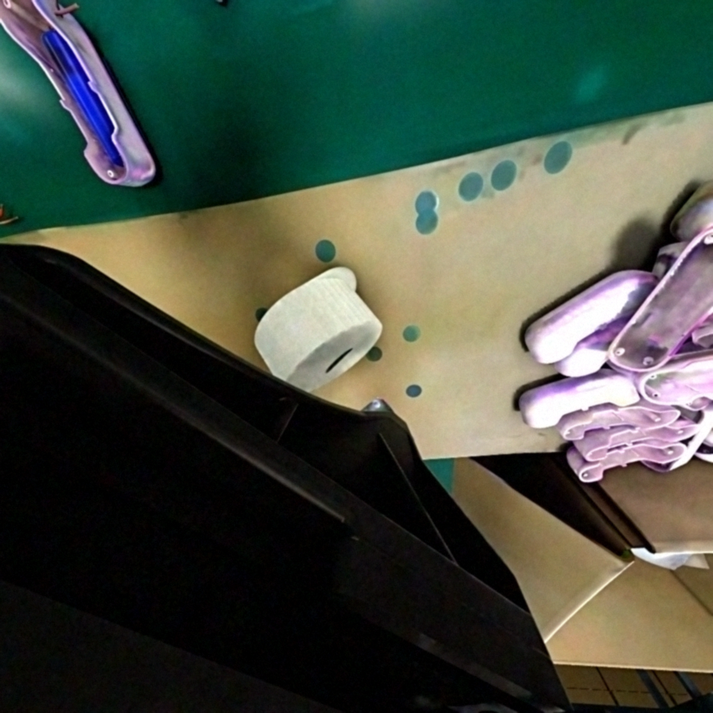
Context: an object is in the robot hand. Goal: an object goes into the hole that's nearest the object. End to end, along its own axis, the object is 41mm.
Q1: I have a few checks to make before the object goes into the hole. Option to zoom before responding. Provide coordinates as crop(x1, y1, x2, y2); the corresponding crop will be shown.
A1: crop(300, 320, 400, 420)
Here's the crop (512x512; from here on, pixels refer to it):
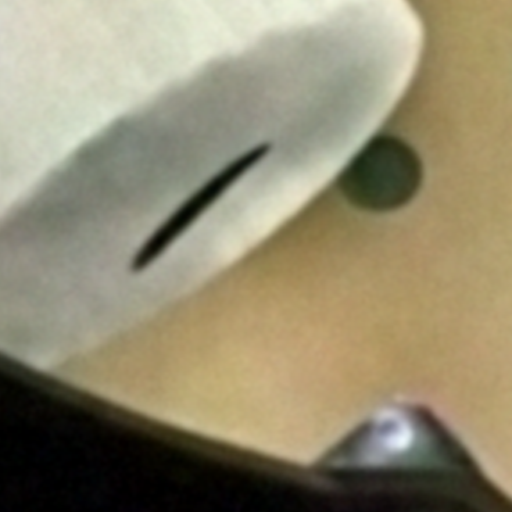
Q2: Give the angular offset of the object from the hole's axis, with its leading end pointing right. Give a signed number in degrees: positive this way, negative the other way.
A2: 0
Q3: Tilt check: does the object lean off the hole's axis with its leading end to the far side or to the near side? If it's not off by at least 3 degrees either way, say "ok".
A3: ok
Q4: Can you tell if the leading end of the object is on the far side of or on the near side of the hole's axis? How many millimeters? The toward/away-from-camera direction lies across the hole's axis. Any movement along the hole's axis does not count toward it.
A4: Near side, 3.7 mm
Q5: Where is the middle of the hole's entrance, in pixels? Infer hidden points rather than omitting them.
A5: (189, 212)
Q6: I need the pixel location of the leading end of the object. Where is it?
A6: (346, 435)
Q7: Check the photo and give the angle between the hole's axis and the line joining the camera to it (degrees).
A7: 73 degrees
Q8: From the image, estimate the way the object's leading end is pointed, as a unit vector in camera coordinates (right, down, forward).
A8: [-0.59, -0.77, 0.23]
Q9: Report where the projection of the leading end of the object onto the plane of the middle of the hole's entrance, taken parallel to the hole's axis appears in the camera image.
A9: (181, 206)
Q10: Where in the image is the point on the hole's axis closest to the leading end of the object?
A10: (350, 434)
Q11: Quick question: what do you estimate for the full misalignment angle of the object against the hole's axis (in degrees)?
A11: 1 degree
